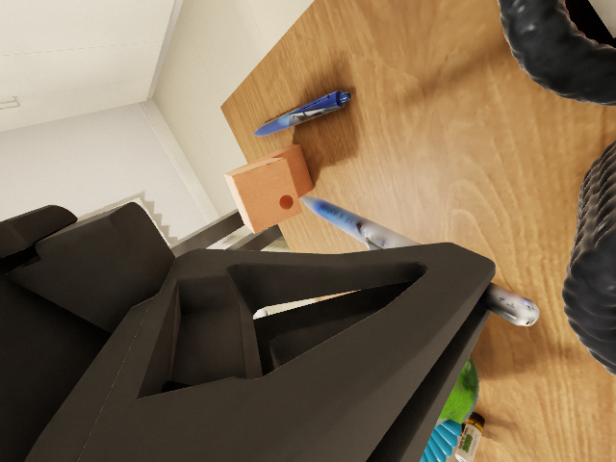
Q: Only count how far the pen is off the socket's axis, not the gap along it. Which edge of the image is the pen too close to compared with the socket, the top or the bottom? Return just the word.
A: top
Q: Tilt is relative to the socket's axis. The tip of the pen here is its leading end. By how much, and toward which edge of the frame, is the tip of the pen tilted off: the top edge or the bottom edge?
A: 4° toward the top edge
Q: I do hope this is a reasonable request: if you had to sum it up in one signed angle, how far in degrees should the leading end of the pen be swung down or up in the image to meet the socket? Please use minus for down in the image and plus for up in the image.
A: -4°
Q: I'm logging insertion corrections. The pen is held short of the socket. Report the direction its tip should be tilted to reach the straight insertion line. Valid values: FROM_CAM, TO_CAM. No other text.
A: TO_CAM
